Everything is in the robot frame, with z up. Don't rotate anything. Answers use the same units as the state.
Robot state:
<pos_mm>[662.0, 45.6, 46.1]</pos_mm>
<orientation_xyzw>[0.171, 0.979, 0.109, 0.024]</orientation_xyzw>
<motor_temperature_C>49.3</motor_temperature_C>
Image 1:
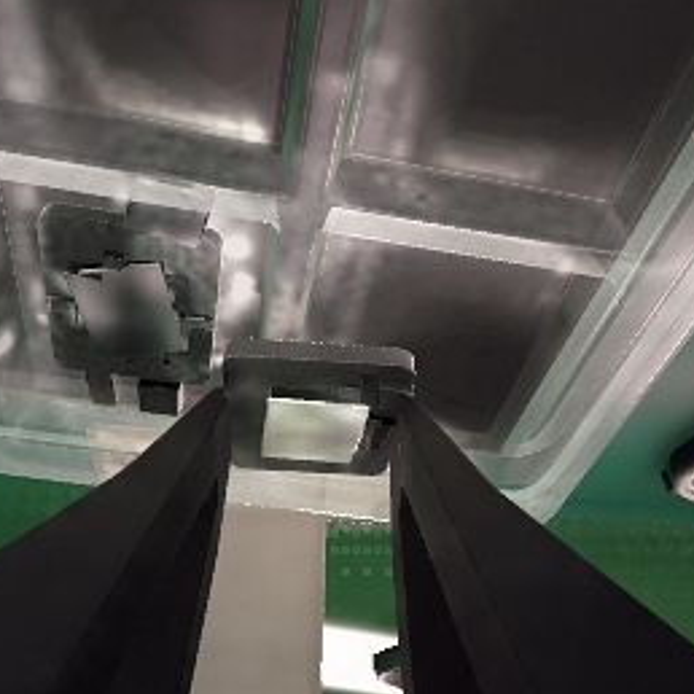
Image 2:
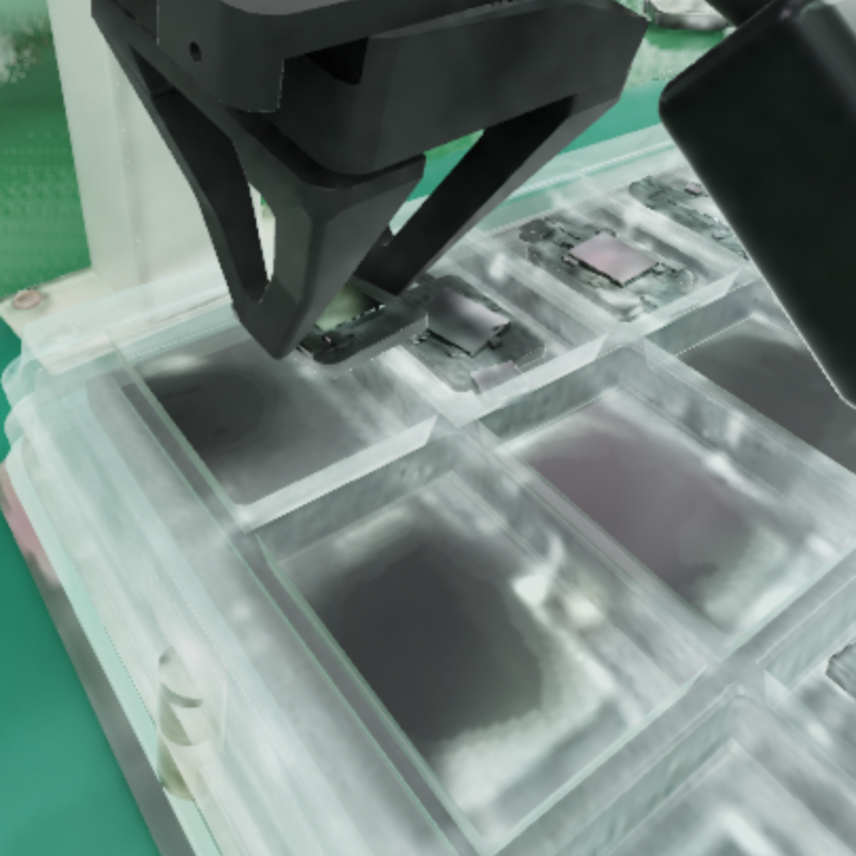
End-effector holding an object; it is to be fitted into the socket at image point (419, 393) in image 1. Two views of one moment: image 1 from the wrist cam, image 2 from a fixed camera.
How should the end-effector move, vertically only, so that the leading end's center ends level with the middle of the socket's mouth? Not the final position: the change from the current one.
[0.0, 0.0, -4.0]

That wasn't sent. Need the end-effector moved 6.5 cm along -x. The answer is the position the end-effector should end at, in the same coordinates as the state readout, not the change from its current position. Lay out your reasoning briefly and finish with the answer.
Now at [662.0, 45.6, 46.1]
Move by [-65.0, 0.0, 0.0]
x: 662.0 - 65.0 = 597.0
y: 45.6 + 0.0 = 45.6
z: 46.1 + 0.0 = 46.1
Final answer: [597.0, 45.6, 46.1]
